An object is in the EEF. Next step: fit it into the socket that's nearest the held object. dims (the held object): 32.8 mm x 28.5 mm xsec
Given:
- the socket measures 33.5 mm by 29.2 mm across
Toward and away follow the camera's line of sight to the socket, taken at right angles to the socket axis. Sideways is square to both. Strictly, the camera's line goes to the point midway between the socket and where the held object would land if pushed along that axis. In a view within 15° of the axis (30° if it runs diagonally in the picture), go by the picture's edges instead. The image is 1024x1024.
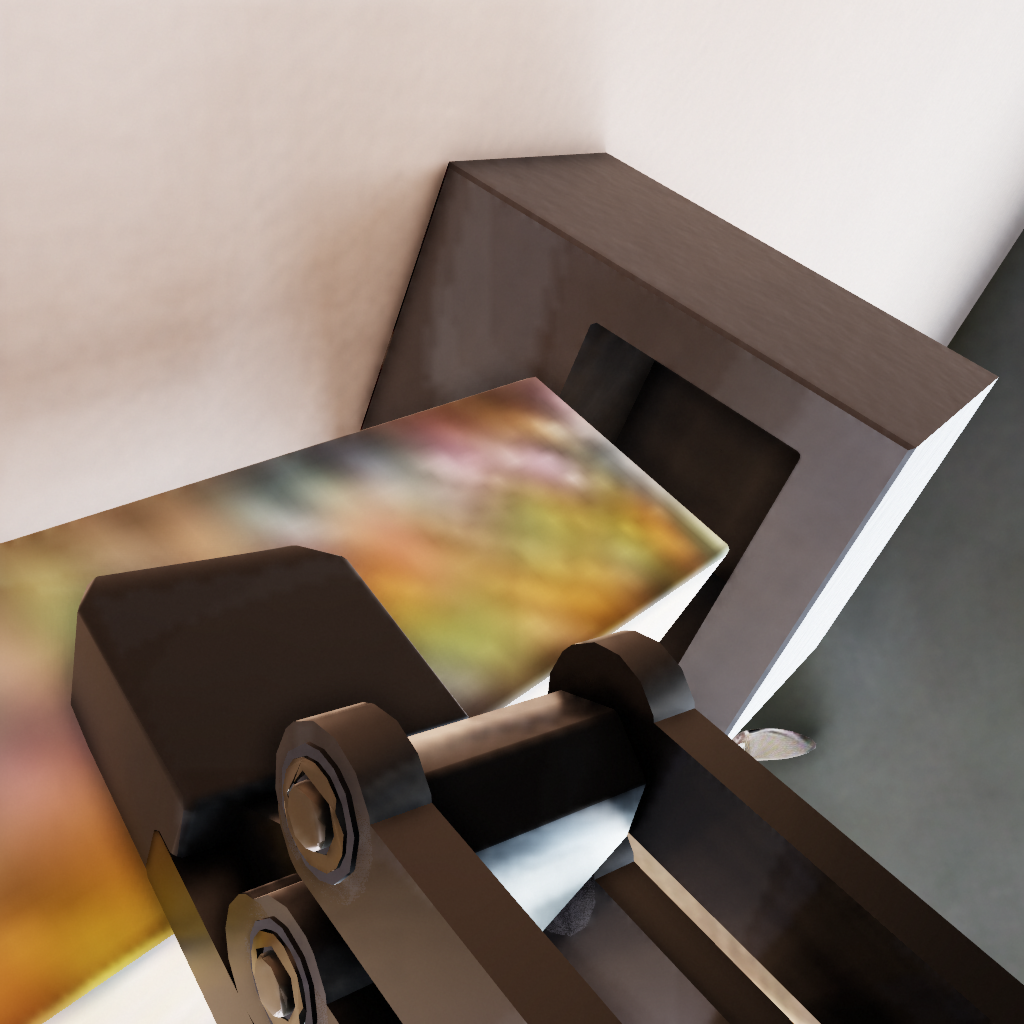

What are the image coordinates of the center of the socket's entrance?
(634, 501)
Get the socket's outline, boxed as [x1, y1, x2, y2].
[497, 319, 802, 672]
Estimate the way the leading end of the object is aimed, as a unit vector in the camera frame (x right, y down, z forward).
[0.58, -0.27, 0.77]
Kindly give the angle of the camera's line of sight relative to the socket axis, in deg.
33°
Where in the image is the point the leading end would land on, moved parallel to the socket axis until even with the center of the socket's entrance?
(623, 526)
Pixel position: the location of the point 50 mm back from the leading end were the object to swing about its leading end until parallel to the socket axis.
(217, 772)
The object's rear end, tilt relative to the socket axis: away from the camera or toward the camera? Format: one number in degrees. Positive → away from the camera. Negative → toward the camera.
1
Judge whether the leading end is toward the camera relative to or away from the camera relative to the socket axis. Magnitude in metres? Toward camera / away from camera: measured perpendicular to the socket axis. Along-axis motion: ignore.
away, 0.0032 m
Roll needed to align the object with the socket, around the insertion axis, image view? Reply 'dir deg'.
ccw 6
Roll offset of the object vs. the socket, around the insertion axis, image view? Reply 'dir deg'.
cw 6
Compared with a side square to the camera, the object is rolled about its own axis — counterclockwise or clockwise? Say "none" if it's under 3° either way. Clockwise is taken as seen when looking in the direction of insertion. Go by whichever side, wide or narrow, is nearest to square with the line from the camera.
counterclockwise
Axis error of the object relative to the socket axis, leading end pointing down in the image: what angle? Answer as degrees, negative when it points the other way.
1
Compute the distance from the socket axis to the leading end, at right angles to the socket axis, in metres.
0.0037 m
